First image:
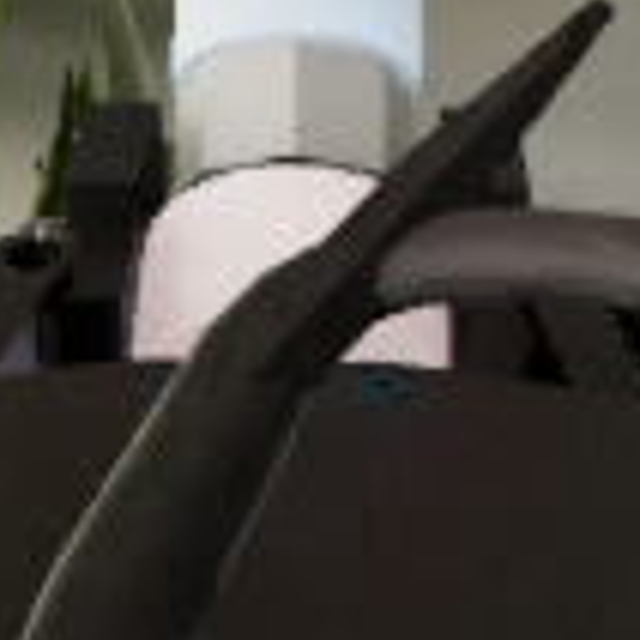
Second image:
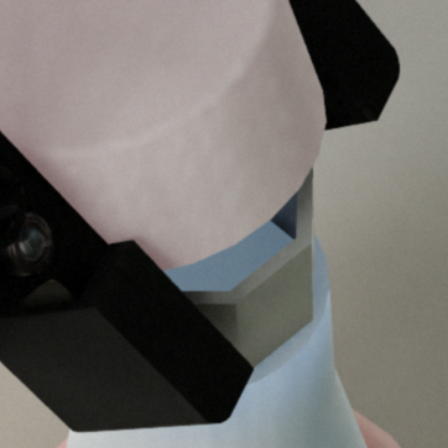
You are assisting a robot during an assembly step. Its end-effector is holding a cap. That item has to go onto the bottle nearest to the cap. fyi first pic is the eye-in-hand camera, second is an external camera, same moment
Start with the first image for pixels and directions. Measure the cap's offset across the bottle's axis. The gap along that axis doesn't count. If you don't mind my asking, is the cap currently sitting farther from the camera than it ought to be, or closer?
closer

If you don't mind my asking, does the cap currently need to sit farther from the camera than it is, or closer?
farther

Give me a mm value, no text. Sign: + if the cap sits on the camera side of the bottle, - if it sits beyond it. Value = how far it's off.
2.0

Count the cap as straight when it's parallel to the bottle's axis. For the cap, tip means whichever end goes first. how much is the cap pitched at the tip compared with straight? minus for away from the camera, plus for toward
-15°

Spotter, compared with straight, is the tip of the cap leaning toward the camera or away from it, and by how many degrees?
Away from the camera, 15°
